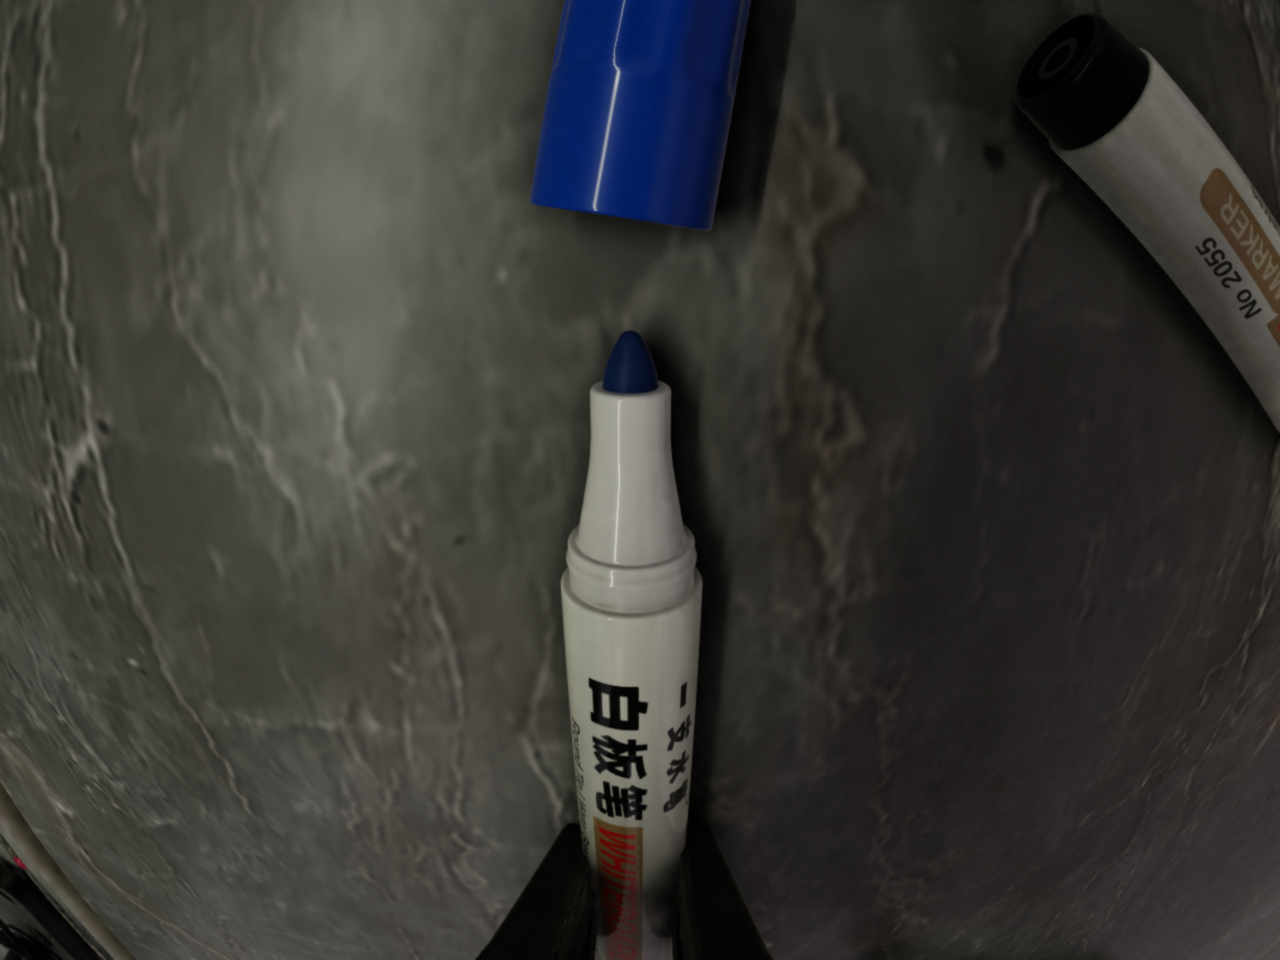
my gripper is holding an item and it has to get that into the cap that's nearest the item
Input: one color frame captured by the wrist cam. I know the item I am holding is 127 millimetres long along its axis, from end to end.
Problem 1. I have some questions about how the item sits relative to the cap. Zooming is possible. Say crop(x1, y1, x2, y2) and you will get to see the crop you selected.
crop(330, 120, 930, 720)
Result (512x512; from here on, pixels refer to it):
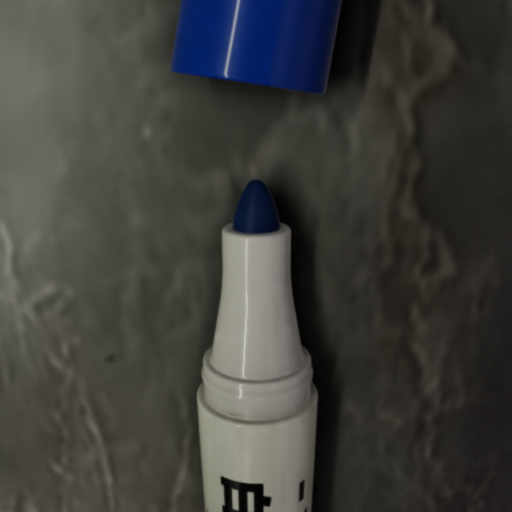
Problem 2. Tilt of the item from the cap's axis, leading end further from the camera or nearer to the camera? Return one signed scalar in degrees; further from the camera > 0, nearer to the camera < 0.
1
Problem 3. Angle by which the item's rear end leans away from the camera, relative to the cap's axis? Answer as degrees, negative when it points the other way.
-1
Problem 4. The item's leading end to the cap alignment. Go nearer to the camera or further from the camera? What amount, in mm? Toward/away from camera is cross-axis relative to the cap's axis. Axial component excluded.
Hard to tell from this view: probably between 6 mm nearer and 8 mm further. A closer look or another angle would help.
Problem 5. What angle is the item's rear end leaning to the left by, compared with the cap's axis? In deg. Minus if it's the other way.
-9
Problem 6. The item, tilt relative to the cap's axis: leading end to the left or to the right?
Left
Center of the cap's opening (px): (248, 81)
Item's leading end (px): (256, 179)
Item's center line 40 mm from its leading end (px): (258, 497)
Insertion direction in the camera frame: [0.16, -0.90, -0.40]
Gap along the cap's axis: 9 mm
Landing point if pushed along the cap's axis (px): (271, 85)
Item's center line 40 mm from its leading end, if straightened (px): (209, 490)
